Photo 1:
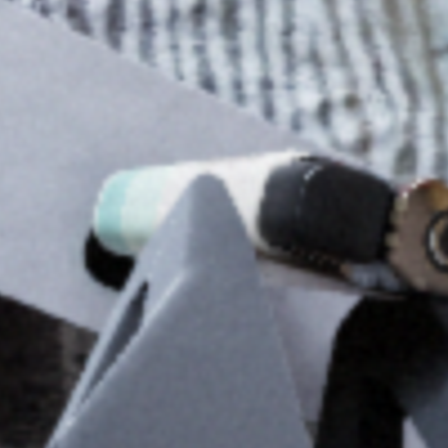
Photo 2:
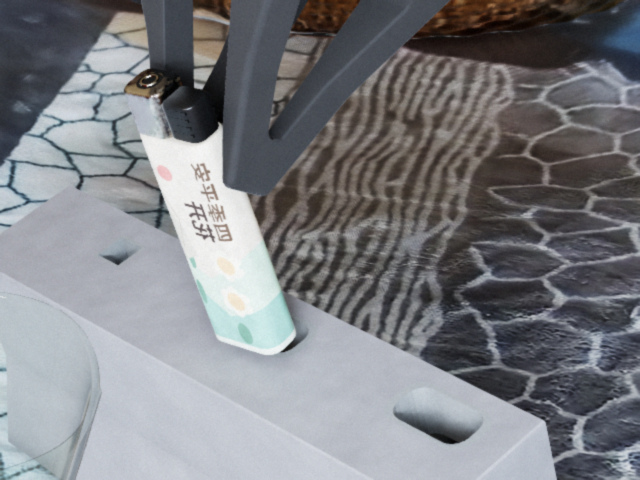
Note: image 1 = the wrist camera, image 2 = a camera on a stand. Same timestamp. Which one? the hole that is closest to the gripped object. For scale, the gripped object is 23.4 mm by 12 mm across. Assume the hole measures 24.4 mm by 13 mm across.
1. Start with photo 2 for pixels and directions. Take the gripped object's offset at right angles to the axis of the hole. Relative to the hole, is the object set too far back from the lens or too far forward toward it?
Too far forward toward the lens, 4.4 mm.
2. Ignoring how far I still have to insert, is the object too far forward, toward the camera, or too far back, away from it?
It's too far forward.
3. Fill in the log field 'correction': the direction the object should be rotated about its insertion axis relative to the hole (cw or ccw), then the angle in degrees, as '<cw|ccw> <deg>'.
cw 7
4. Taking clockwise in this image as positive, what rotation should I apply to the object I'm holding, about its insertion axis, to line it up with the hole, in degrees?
+7°
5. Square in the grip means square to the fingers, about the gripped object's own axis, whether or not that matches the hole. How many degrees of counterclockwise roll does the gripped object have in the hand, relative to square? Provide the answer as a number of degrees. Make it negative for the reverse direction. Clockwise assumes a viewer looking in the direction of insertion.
7
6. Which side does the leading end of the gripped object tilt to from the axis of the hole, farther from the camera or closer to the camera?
closer
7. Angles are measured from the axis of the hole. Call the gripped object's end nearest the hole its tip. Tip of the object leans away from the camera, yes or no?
No
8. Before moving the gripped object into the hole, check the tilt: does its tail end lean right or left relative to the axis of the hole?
left
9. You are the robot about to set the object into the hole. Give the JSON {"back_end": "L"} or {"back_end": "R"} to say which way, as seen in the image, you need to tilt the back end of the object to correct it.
{"back_end": "R"}
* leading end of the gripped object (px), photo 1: [170, 225]
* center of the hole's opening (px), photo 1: [165, 263]
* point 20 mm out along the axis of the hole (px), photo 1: [198, 267]
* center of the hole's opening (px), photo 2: [267, 327]
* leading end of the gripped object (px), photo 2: [256, 336]
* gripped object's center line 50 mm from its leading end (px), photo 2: [201, 184]
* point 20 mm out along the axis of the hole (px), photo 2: [250, 269]
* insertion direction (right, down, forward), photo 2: [0.21, 0.78, 0.59]
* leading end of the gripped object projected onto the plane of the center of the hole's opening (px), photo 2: [258, 341]
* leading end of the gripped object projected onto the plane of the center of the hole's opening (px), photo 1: [168, 224]
